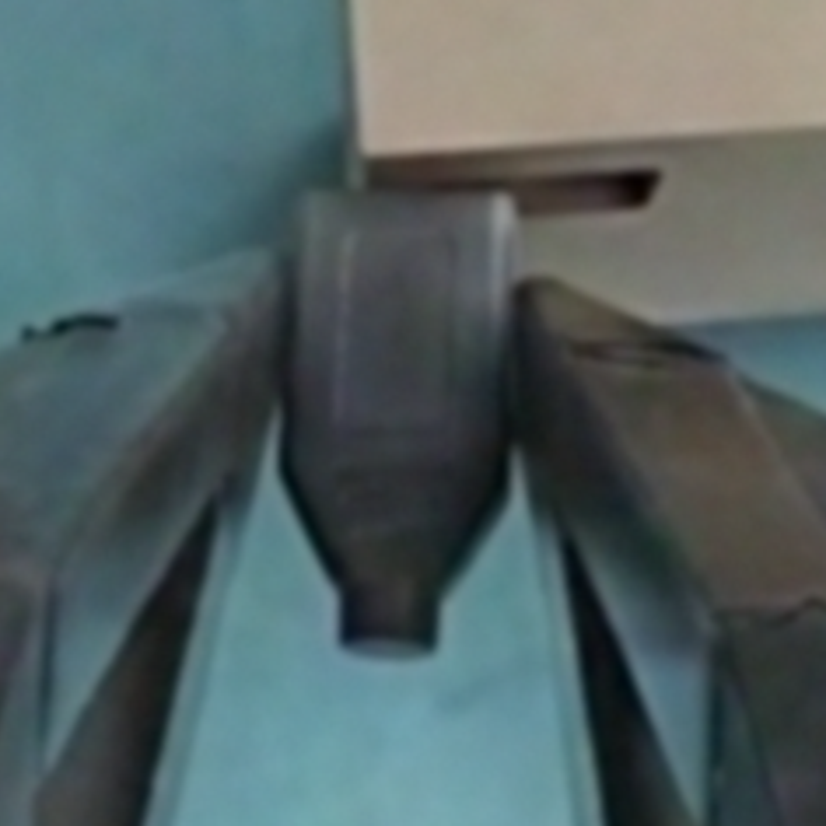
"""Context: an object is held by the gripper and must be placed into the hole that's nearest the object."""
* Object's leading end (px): (408, 208)
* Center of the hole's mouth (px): (540, 196)
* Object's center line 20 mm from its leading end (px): (397, 450)
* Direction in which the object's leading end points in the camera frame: [0.05, -0.89, 0.46]
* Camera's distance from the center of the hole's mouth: 17.5 cm
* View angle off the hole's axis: 73.5°
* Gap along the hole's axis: 1.3 mm
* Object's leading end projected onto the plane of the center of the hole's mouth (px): (406, 193)
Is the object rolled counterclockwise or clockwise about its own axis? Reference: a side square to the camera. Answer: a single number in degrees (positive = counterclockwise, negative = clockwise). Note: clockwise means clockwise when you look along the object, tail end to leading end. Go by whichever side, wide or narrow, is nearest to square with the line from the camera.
5.7
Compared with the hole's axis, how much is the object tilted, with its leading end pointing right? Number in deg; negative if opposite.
6.4
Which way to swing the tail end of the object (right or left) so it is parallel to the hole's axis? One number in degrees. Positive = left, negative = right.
-6.4
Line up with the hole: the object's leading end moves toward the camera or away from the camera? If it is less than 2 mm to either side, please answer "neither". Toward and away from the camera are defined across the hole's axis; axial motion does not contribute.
Away
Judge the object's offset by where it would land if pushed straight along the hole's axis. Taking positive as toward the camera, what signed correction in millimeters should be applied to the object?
-4.4 mm
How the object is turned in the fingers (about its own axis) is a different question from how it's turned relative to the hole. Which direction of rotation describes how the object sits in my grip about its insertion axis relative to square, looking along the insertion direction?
Counterclockwise
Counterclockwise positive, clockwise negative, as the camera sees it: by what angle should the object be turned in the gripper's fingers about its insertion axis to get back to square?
-5.7°
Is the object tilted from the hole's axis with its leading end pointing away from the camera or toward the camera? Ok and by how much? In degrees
7.2° away
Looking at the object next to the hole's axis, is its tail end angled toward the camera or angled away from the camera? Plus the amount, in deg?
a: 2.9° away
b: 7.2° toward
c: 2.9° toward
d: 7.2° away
b
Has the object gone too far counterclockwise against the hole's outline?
Yes
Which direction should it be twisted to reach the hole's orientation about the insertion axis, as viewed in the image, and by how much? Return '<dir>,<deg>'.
clockwise,6.0
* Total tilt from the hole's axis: 9.7°
